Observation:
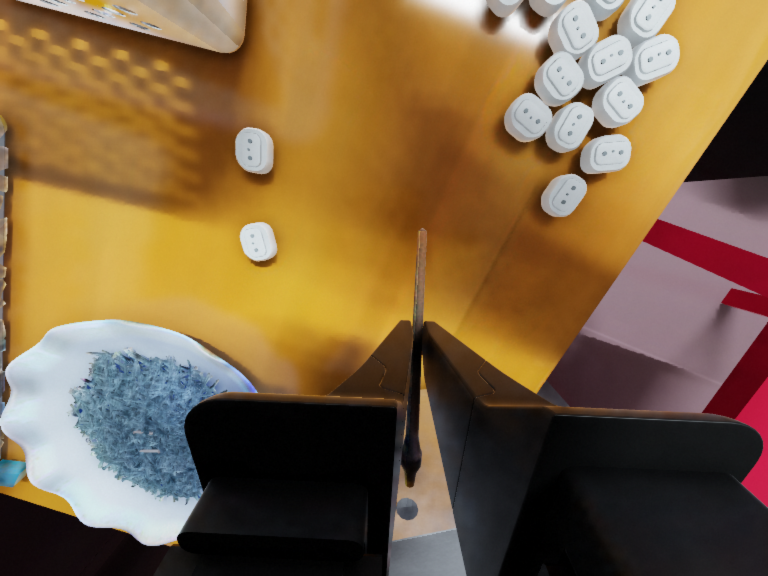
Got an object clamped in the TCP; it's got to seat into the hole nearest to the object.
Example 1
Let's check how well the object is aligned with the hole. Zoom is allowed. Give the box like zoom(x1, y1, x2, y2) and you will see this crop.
zoom(350, 410, 500, 560)
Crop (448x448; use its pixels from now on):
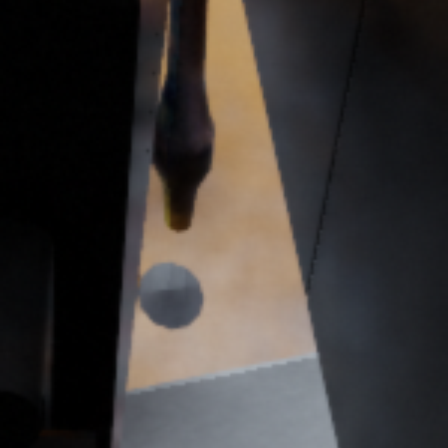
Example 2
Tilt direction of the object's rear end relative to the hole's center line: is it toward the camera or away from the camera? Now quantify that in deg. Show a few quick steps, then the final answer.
If it were straight, the object would be seen about 40° from end-on
It's seen about 44° from end-on
Its rear end leans 44 - 40 = 4° away from the camera, so its leading end points toward the camera
Answer: away, 4°
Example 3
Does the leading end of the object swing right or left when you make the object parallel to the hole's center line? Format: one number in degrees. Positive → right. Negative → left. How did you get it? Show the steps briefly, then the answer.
Leading end at (178, 219)
30 mm back along its center line: (187, 35)
If it were straight, that would be at (191, 48)
The difference has a component of 4.4 px left
At about 7.47 px/mm, that's 4.4 / 7.47 = 0.6 mm
Its rear end leans asin(0.6 / 30) = 1° that way, so its leading end points right
Answer: -1
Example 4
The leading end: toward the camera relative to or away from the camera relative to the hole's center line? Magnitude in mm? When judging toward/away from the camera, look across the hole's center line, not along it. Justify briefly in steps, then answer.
Leading end at (178, 219), hole at (170, 294)
Gap along the axis ≈ 11.5 mm
Pushed straight in, it lands at (173, 279)
Its miss has a component of 15.1 px away from the camera
Scale that way ≈ 6.81 px/mm
Offset = 15.1 / 6.81 = 2.2 mm
Answer: away, 2.2 mm
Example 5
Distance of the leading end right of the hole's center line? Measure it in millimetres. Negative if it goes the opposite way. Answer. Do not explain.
0.3
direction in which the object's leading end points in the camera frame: [-0.03, 0.98, 0.20]
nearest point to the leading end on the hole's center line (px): (175, 233)
